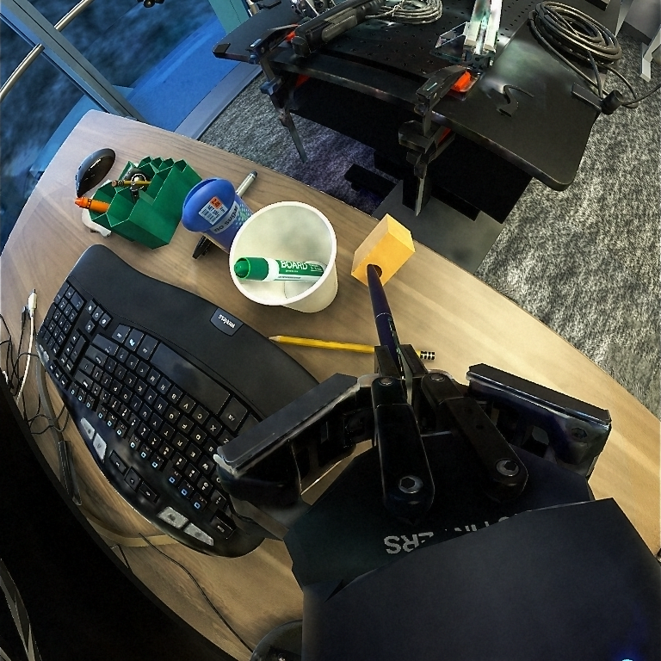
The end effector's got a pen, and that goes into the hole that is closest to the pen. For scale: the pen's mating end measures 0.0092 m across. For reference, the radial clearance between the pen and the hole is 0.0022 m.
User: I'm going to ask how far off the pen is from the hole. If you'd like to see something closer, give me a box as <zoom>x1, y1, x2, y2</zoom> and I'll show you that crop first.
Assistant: <zoom>340, 200, 440, 300</zoom>
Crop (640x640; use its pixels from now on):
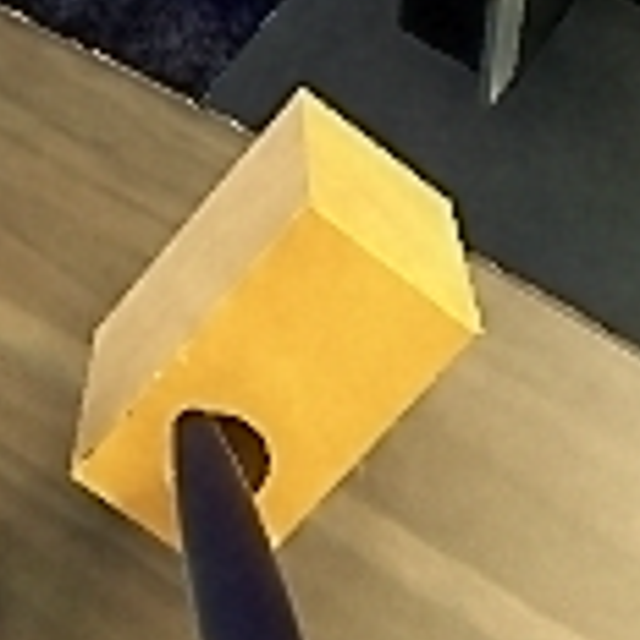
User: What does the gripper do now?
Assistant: Tilt the pen's tail end 9 degrees left, pivoting on its leading end. Move the pen 2.8 mm right and 8.0 mm away from the camera. Then guide it straight in.
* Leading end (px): [193, 426]
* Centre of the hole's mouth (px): [214, 462]
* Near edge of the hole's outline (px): [217, 412]
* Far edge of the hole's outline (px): [211, 510]
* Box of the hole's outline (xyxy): [159, 412, 269, 510]
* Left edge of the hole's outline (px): [159, 458]
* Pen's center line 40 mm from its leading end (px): [238, 596]
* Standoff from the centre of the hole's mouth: 7.0 mm
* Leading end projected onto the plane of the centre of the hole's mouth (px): [195, 402]
